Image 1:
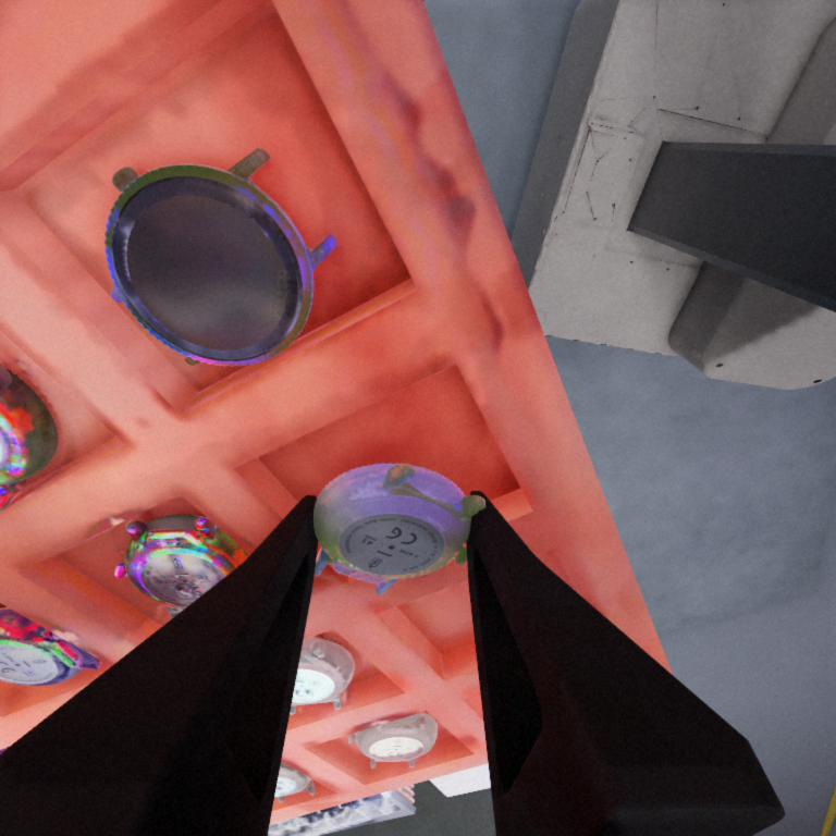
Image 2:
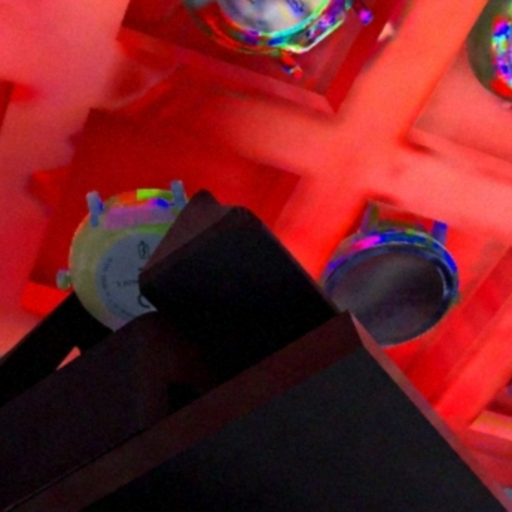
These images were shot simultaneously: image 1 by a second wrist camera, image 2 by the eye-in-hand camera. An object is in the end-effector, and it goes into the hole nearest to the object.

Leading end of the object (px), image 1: [393, 512]
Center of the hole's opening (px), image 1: [392, 491]
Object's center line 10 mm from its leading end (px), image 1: [391, 543]
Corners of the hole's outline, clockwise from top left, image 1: [232, 468], [454, 360], [534, 512], [347, 585]
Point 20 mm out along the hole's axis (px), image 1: [392, 545]
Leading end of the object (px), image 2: [150, 258]
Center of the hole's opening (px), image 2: [152, 243]
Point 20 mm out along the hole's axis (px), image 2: [155, 290]
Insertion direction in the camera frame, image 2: [-0.01, -0.48, 0.88]
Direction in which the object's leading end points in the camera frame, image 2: [0.04, -0.37, 0.93]
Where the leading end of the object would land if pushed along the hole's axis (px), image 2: [149, 242]
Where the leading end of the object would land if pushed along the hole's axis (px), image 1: [393, 493]

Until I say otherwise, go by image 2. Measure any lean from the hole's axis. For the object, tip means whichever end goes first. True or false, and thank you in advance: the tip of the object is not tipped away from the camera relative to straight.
False

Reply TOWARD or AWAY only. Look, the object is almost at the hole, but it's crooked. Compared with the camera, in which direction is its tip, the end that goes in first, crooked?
AWAY

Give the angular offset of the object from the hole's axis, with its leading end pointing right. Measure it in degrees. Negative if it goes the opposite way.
+3

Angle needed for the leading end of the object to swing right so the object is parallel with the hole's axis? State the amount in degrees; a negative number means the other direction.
-3
